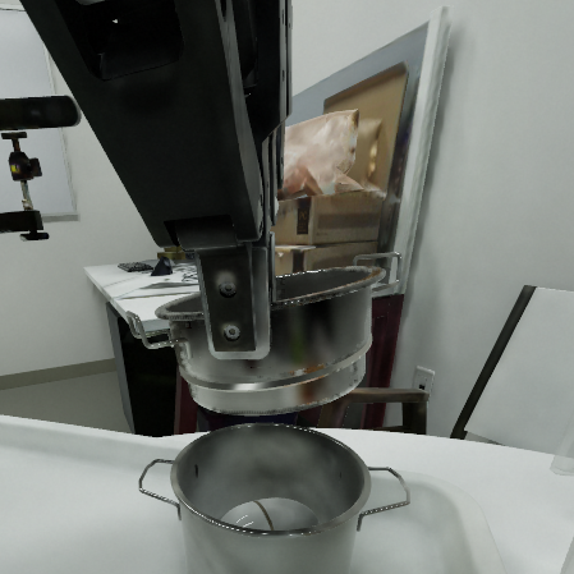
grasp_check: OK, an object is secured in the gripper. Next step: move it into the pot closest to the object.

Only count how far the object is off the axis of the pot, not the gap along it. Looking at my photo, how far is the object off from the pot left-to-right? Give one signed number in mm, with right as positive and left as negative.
+2.6 mm

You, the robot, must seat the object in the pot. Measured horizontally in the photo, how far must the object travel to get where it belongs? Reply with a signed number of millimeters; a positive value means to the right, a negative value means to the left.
-2.6 mm

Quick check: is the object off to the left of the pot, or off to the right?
It's off to the right.

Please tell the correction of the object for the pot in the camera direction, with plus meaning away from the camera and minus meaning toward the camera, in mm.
-17.6 mm

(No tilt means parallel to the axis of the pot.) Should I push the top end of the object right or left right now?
Right

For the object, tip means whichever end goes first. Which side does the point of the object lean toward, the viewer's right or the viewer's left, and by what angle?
The viewer's right, 7°

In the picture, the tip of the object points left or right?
right

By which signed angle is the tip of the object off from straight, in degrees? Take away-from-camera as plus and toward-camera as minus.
-2°

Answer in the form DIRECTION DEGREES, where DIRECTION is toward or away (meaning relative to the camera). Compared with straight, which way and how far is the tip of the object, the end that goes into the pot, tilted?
toward 2
